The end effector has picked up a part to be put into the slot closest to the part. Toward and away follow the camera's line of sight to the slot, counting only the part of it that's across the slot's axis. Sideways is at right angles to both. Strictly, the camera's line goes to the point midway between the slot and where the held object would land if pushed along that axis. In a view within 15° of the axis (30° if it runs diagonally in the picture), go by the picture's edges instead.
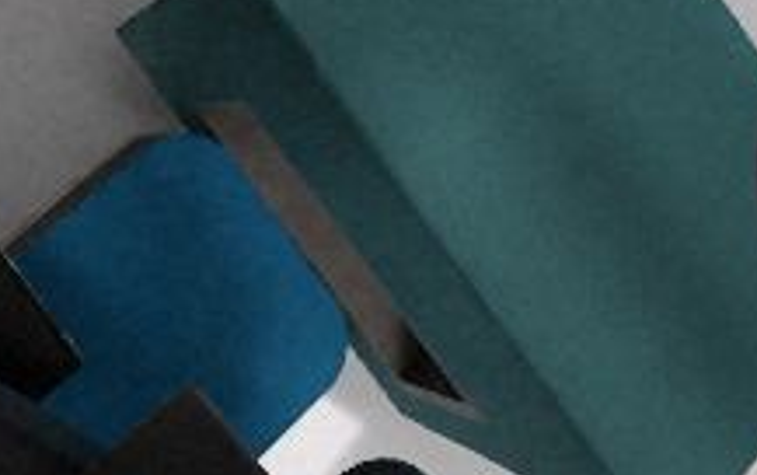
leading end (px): (267, 223)
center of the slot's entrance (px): (329, 256)
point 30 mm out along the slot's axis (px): (183, 397)
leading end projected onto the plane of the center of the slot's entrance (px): (266, 223)

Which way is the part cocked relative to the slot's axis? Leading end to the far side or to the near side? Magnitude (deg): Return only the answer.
far side, 1 degree

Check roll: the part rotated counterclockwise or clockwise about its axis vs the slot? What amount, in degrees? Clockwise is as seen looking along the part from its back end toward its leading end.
0 degrees

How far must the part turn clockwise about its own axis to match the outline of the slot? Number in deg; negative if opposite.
0

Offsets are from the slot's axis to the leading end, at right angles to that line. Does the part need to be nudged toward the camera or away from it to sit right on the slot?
Toward it

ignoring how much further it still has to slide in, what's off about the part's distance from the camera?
it's too far

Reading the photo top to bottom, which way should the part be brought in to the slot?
Toward the bottom

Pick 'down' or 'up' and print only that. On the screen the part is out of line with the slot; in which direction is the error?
up
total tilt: 2 degrees
